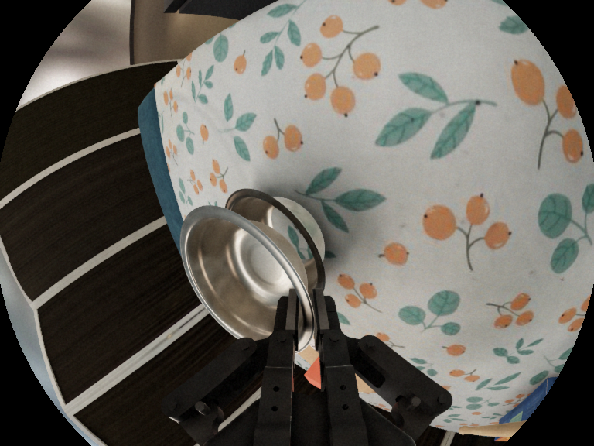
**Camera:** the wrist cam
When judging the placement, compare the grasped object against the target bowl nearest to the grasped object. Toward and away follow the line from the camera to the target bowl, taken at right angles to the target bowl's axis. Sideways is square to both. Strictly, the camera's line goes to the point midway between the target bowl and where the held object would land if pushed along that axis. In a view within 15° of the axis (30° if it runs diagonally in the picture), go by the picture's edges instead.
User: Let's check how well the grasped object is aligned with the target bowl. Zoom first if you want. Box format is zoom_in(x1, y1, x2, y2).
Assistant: zoom_in(150, 120, 380, 350)
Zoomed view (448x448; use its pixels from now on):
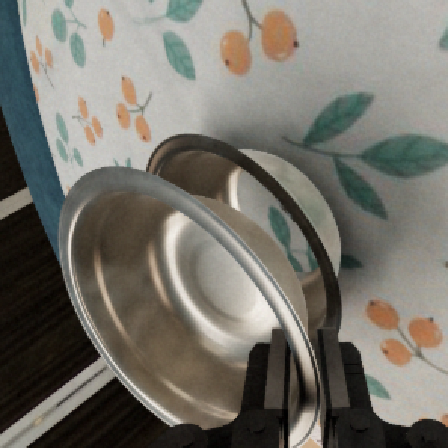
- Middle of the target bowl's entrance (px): [227, 260]
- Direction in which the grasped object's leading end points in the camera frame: [0.47, -0.33, 0.82]
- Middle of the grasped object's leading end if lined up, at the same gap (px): [206, 275]
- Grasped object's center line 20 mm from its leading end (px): [200, 304]
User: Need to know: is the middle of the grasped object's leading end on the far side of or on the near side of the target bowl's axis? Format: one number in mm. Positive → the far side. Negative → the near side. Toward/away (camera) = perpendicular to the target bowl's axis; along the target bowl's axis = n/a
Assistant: -13.2
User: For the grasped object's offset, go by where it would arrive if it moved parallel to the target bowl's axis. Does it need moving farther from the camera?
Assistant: Yes.
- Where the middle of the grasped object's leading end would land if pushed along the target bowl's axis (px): [248, 264]
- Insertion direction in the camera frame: [0.60, -0.44, 0.66]
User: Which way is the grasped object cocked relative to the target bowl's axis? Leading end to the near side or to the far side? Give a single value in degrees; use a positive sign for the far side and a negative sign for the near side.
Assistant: +13
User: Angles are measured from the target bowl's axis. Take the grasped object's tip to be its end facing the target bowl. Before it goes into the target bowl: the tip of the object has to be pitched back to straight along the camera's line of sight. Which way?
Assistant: Toward the lens
